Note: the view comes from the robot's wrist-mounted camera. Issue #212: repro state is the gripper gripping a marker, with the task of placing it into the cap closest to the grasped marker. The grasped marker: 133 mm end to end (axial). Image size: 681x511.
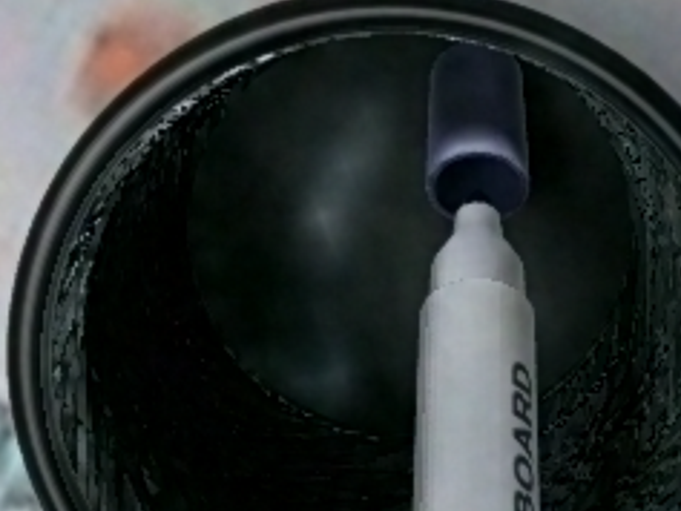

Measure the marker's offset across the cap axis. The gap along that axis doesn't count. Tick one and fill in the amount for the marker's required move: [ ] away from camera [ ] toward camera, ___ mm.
Away from camera, 7 mm
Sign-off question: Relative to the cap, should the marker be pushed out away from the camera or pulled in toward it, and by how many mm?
Out away from the camera, 7 mm
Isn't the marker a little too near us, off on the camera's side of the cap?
Yes
